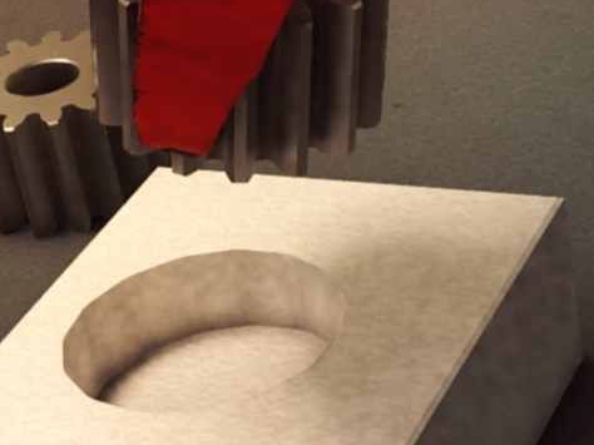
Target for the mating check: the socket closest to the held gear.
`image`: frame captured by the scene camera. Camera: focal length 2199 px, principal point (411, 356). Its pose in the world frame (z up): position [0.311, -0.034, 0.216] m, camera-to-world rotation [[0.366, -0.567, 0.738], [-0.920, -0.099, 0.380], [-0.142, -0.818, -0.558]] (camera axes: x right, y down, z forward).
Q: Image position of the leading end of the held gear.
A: (239, 96)
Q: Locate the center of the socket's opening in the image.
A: (203, 327)
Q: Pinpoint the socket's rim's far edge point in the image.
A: (189, 255)
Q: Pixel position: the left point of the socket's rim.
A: (60, 358)
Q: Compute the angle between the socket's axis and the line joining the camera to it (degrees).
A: 58°
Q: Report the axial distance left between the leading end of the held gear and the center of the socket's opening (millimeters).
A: 39.1 mm
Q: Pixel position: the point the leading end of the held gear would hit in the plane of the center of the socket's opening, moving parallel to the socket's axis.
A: (285, 317)
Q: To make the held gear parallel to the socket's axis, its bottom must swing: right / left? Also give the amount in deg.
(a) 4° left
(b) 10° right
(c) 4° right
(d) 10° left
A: b
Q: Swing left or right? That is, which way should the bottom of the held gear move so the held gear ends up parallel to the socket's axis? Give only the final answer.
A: Right
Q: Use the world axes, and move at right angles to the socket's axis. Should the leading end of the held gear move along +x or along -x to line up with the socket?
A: -x
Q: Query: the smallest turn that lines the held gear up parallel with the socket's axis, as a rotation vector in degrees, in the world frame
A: [-14, 3, 0]
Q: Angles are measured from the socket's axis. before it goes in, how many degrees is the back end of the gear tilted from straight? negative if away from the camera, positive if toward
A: +10°
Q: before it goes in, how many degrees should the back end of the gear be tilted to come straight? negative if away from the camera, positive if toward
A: -10°
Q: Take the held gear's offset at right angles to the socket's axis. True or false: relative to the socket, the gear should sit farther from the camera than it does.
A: True
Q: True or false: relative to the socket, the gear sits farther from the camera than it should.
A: False
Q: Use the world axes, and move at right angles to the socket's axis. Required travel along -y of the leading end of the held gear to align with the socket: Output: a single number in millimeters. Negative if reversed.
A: -12.2
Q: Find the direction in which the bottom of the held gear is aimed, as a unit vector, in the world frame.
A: [0.05, 0.24, -0.97]
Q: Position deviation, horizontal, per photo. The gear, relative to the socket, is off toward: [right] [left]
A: Right
